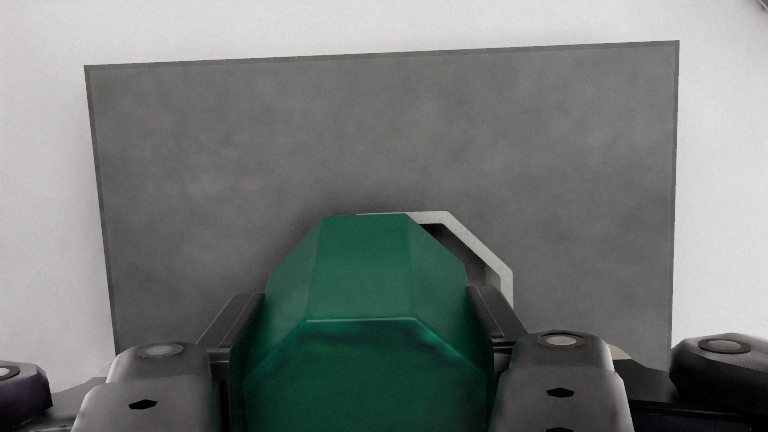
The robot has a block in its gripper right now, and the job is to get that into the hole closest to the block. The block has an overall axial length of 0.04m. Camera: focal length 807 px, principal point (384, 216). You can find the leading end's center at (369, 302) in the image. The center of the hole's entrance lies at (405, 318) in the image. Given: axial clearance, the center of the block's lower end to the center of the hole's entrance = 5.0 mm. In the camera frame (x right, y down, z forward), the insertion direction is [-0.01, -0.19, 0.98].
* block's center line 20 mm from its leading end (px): (367, 358)
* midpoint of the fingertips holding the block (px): (368, 347)
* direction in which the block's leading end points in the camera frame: [0.00, -0.38, 0.93]
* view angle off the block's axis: 28°
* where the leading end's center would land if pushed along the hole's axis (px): (369, 294)
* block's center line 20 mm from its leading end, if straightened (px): (367, 336)
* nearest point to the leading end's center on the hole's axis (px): (406, 327)
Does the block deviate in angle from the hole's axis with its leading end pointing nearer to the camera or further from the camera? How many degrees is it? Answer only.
11° nearer
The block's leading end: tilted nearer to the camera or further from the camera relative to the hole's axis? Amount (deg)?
11° nearer
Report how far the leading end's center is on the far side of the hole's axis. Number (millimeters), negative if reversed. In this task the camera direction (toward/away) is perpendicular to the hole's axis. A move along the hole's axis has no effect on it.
-5.4
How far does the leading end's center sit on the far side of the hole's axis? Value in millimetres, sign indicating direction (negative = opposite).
-5.4
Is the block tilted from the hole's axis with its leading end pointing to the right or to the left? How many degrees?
1° right
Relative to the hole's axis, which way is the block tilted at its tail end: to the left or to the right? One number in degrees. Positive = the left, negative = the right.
1
